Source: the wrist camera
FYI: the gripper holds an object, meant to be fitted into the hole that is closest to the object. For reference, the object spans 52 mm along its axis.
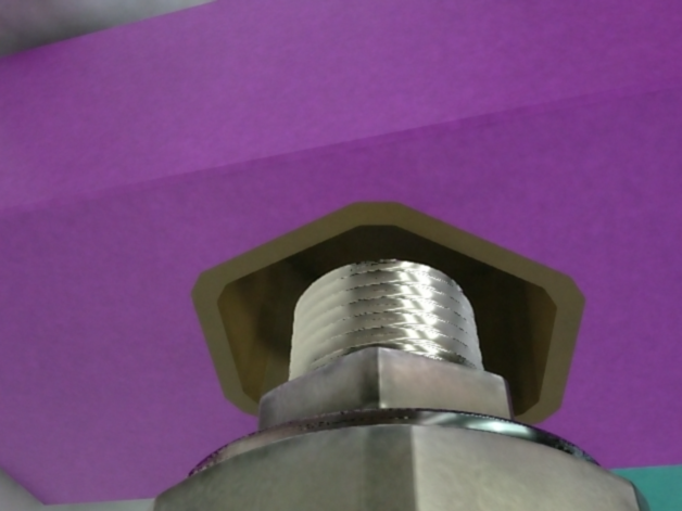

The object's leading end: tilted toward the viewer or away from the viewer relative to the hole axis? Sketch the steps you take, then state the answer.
If it were straight, the object would be seen about 49° from end-on
It's seen about 52° from end-on
Its tail end leans 52 - 49 = 3° away from the viewer, so its leading end points toward the viewer
Final answer: toward

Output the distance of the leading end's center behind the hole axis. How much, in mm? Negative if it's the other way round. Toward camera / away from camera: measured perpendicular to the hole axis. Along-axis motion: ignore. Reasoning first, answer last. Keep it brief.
Leading end at (382, 315), hole at (385, 353)
Gap along the axis ≈ 6.8 mm
Pushed straight in, it lands at (385, 271)
Its miss has a component of 81.6 px toward the viewer
Scale that way ≈ 5.15 px/mm
Offset = 81.6 / 5.15 = 15.8 mm
Final answer: -15.8

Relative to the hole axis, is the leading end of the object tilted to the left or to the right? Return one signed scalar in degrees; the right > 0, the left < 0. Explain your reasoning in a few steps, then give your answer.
Leading end at (382, 315)
20 mm back along its center line: (389, 482)
If it were straight, that would be at (371, 477)
The difference has a component of 18.8 px to the right
At about 10.69 px/mm, that's 18.8 / 10.69 = 1.8 mm
Its tail end leans asin(1.8 / 20) = 5° that way, so its leading end points to the left
Final answer: -5

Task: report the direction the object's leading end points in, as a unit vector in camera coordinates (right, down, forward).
[0.00, -0.74, 0.67]

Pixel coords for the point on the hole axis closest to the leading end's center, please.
(382, 396)

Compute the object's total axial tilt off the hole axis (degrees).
6
